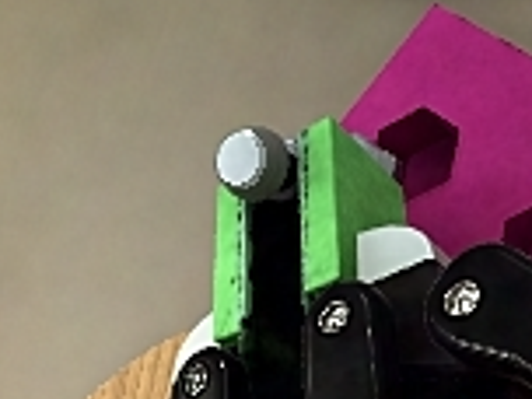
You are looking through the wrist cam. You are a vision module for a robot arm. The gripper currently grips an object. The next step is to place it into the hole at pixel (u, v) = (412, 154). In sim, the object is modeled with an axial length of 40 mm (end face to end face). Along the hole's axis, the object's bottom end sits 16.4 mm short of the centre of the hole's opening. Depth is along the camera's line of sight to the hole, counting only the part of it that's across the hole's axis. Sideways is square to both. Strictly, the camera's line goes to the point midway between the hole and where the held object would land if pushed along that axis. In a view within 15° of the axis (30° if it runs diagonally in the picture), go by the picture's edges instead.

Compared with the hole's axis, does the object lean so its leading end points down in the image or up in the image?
up
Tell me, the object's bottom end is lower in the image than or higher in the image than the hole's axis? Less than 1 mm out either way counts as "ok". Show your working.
Leading end at (359, 191), hole at (412, 154)
Gap along the axis ≈ 16.4 mm
Pushed straight in, it lands at (398, 221)
Its miss has a component of 60.6 px down in the image
Scale that way ≈ 4.78 px/mm
Offset = 60.6 / 4.78 = 12.7 mm
Answer: lower
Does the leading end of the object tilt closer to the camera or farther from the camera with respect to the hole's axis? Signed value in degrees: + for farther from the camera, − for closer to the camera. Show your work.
Leading end at (359, 191)
30 mm back along its center line: (274, 169)
If it were straight, that would be at (271, 123)
The difference has a component of 27.1 px closer to the camera
At about 4.32 px/mm, that's 27.1 / 4.32 = 6.3 mm
Its tail end leans asin(6.3 / 30) = 12° that way, so its leading end points farther from the camera
Answer: 12
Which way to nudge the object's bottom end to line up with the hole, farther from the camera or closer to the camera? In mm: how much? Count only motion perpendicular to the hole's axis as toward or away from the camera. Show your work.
Leading end at (359, 191), hole at (412, 154)
Gap along the axis ≈ 16.4 mm
Pushed straight in, it lands at (398, 221)
Its miss has a component of 32.6 px closer to the camera
Scale that way ≈ 3.85 px/mm
Offset = 32.6 / 3.85 = 8.5 mm
Answer: farther, 8.5 mm
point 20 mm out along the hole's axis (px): (366, 112)
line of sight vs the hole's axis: 37°
